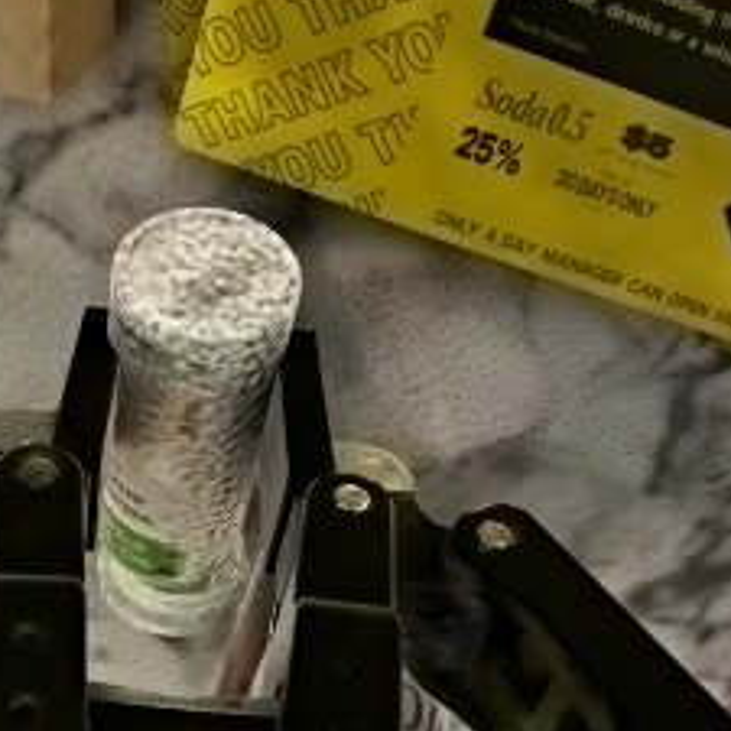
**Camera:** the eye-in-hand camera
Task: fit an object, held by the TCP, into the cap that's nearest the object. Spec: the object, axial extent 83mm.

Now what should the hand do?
Swing the object's rear end 11° farther from the camera, pivoting on its leading end. Shift the object 3 mm right and 3 mm farther from the camera. Then guide it straight in.
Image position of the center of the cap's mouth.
(179, 543)
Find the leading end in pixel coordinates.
(166, 541)
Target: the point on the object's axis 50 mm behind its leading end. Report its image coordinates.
(188, 403)
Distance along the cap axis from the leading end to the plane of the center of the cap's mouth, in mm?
3 mm
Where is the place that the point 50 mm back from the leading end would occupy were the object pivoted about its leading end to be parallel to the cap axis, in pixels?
(196, 366)
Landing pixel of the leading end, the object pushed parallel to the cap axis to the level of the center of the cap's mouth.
(164, 550)
